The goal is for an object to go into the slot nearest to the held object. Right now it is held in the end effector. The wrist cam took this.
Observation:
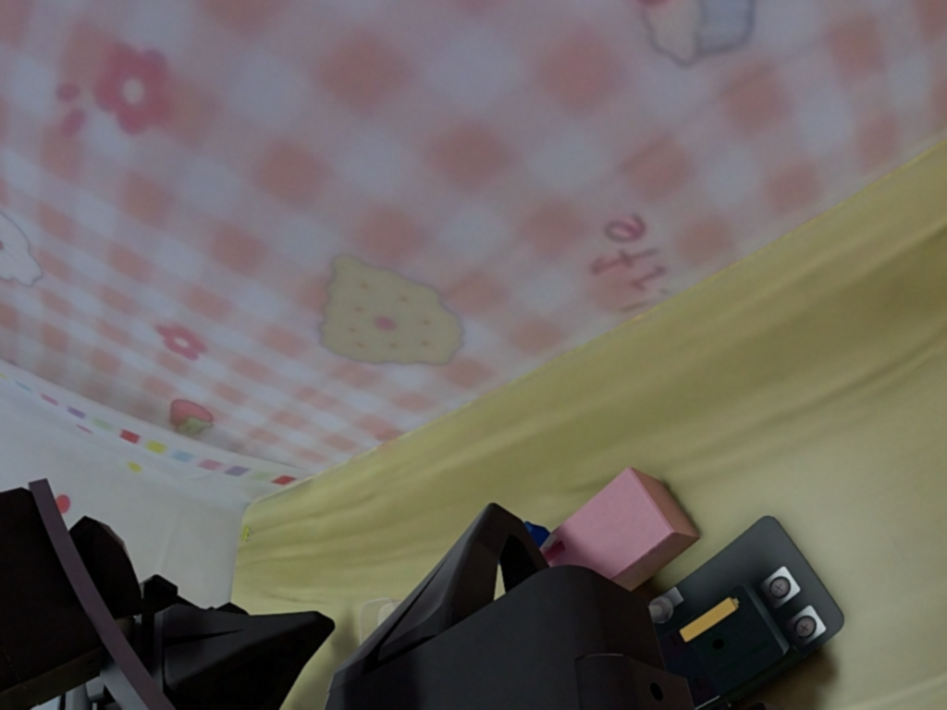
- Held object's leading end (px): [546, 551]
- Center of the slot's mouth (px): [545, 558]
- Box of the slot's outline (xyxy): [525, 539, 566, 576]
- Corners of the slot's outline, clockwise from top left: [525, 567], [561, 539], [566, 549], [529, 576]
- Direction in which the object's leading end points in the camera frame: [0.71, 0.42, 0.56]
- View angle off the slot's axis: 37°
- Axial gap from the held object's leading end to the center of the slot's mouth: 0.1 mm
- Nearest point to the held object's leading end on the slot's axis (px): [545, 558]
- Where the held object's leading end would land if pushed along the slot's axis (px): [546, 551]
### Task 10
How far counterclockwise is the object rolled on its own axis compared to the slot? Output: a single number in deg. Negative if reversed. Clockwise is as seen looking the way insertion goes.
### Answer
17
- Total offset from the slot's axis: 2.9 mm
